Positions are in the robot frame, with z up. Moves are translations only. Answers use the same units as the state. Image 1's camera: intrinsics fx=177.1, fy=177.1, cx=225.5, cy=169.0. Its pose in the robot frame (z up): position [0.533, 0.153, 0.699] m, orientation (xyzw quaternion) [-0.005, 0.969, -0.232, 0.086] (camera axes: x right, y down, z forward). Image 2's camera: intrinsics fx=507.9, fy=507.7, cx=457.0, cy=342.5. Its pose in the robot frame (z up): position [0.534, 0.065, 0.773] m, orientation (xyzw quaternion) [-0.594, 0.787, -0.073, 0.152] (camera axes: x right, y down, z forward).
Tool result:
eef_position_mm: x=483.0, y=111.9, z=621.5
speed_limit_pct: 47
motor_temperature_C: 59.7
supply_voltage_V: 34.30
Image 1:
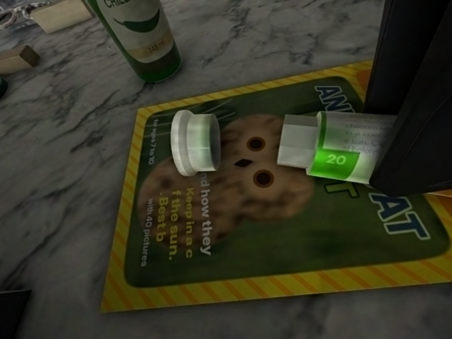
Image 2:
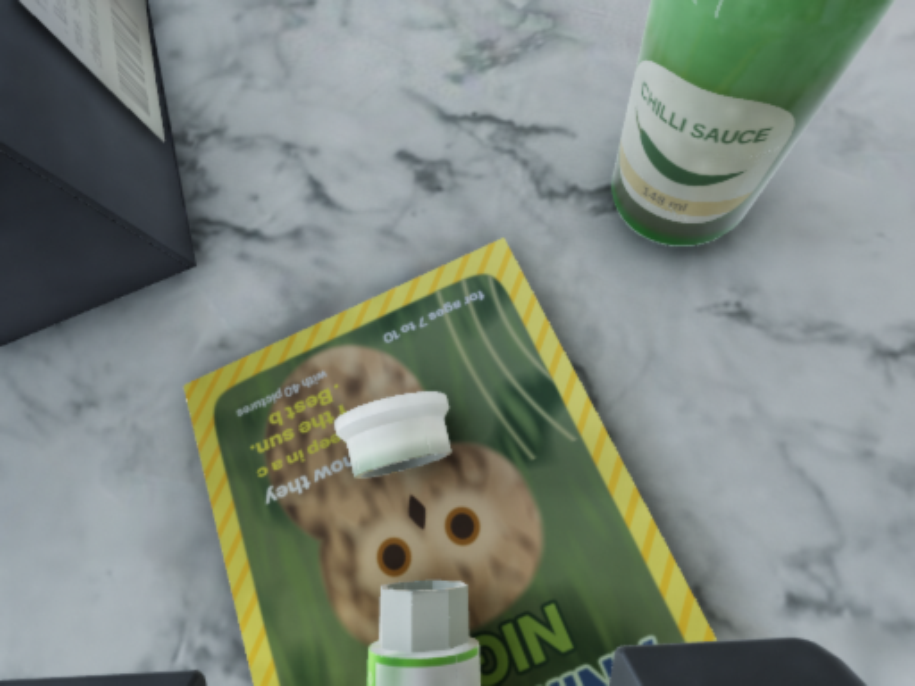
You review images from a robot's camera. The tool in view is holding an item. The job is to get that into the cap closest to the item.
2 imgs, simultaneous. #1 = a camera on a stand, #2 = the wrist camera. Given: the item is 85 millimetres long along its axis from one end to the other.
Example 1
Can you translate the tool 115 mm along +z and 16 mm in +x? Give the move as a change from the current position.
x=16.0, y=0.0, z=115.0
